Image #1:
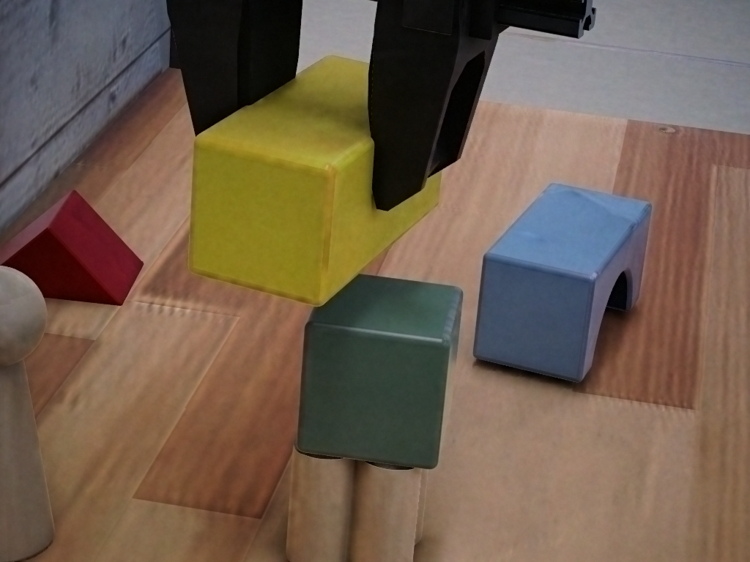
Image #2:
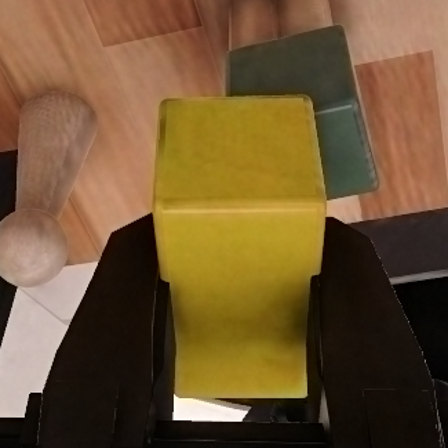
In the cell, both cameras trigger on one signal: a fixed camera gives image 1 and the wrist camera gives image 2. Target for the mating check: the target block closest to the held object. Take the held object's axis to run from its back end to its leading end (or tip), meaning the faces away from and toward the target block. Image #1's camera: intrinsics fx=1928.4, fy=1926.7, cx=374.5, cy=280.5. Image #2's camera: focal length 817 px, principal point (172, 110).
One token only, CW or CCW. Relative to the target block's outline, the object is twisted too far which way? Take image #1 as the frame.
CW
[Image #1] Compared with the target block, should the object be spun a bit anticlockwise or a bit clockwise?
anticlockwise
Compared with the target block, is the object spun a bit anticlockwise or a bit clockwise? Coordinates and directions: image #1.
clockwise
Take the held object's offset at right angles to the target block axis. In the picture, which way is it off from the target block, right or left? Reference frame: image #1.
left
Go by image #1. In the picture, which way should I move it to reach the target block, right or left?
right
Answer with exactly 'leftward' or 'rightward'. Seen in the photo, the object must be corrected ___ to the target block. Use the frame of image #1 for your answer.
rightward
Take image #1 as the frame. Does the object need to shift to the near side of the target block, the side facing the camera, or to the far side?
near
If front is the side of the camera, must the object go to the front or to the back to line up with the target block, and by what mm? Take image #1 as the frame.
To the front, 5 mm.
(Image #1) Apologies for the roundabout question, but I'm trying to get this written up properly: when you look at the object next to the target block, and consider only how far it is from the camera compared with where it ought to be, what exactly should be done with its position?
Move it closer to the camera
